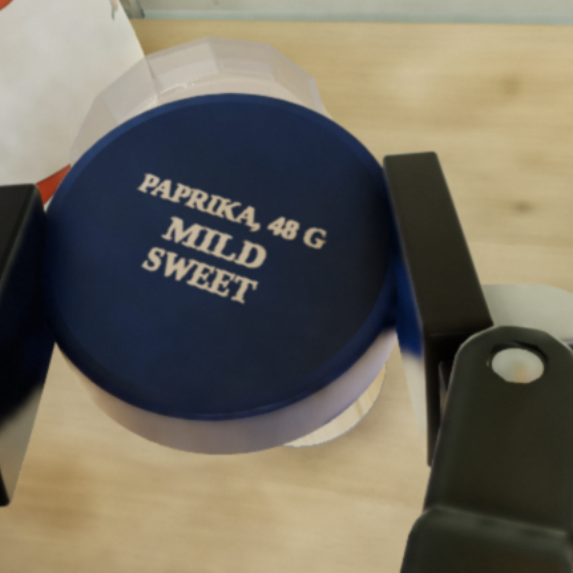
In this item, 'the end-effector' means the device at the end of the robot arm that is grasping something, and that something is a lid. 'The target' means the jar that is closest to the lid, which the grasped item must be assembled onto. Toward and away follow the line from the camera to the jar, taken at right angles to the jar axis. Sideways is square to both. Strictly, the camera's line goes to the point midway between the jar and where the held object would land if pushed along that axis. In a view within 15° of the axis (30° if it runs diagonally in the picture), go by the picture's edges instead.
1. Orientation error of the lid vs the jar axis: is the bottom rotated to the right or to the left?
left
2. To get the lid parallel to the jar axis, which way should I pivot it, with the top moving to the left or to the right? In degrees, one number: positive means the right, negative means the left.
-7
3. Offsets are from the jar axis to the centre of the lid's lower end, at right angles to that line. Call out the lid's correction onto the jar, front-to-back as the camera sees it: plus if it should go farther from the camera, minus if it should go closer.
+28.4 mm
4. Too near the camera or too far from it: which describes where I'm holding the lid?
Too near the camera.
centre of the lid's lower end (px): (227, 281)
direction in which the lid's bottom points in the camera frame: [0.09, 0.57, 0.82]
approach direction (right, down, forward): [0.22, 0.54, 0.82]
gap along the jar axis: 4.6 mm
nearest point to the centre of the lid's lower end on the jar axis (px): (188, 126)
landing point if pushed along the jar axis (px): (235, 294)
